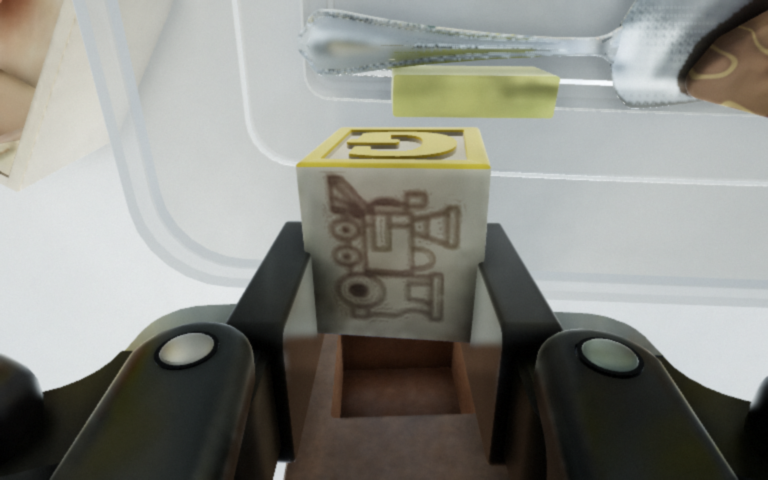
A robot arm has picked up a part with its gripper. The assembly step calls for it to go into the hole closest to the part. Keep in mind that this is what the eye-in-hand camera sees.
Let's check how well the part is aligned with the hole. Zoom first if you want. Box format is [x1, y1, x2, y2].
[170, 40, 610, 480]
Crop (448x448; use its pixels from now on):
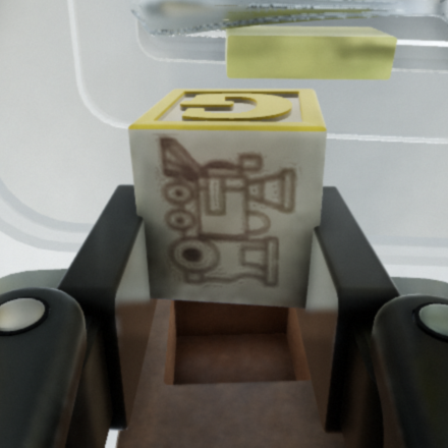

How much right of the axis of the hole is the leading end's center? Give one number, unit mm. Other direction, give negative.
-0.2

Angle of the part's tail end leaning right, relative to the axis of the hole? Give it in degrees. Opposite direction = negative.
-1

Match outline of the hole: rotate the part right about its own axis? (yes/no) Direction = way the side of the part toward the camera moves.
yes

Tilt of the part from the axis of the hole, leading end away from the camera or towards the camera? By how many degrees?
towards, 4°

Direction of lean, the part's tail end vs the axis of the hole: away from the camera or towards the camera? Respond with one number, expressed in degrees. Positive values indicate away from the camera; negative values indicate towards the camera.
4

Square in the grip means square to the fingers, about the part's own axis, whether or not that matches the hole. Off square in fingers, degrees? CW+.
+7°

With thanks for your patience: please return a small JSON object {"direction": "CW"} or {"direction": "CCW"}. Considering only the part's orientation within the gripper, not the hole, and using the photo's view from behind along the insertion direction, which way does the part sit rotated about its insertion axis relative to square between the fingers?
{"direction": "CW"}

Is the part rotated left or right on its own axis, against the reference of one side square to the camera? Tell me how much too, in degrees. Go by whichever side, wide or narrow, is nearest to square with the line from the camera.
left, 6°
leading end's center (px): x=236, y=259
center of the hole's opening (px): x=236, y=324
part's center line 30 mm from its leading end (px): x=234, y=106
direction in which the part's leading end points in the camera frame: [0.02, 0.91, 0.42]
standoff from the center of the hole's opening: 17.8 mm
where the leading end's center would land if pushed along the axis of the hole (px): x=235, y=326
